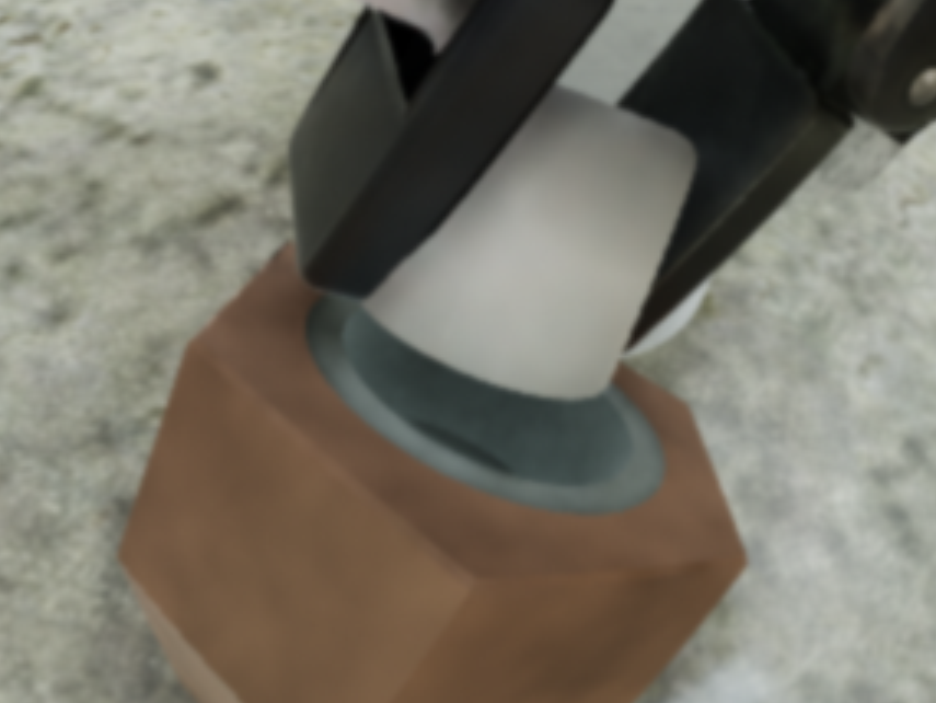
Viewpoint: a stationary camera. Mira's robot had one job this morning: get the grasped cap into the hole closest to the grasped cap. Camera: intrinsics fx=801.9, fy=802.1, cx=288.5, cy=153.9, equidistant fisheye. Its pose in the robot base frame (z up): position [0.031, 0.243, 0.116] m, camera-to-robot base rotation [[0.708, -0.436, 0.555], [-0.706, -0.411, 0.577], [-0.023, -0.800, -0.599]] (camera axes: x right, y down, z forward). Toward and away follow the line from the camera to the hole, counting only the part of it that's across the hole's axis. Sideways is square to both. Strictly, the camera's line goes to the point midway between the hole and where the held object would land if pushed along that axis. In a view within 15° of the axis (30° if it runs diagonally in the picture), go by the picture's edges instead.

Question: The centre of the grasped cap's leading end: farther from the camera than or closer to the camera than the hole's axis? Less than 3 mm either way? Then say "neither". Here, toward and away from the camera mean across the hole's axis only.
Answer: Farther
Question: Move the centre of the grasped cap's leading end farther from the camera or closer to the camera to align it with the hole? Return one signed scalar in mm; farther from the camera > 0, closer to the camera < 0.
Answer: -3.8
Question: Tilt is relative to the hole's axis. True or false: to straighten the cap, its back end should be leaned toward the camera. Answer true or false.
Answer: true
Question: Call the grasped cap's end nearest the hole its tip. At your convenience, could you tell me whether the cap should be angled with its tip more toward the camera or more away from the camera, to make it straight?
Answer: Away
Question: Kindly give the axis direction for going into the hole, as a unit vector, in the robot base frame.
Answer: [-0.49, 0.00, -0.87]
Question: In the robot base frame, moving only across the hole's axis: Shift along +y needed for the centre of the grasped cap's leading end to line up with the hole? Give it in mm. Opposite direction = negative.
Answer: -4.1
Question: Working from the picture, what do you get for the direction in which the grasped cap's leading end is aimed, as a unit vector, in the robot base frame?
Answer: [-0.54, -0.06, -0.84]
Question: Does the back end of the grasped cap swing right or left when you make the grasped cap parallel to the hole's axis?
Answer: Right
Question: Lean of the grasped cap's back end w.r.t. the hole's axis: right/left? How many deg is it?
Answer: Left, 2.5 deg
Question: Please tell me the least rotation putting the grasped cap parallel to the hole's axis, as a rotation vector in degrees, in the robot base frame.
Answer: [3, -3, -2]
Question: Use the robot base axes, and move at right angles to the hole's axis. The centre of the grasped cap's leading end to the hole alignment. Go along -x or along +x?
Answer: -x
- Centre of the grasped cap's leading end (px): (482, 331)
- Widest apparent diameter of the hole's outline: 316 px
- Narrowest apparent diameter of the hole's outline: 134 px
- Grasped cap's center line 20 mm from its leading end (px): (559, 136)
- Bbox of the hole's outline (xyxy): [343, 301, 632, 486]
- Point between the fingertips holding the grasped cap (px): (454, 258)
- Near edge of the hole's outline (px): (459, 455)
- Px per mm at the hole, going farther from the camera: 4.4
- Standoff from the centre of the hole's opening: 2.8 mm
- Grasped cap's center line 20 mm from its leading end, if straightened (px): (567, 141)
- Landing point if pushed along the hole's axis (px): (470, 355)
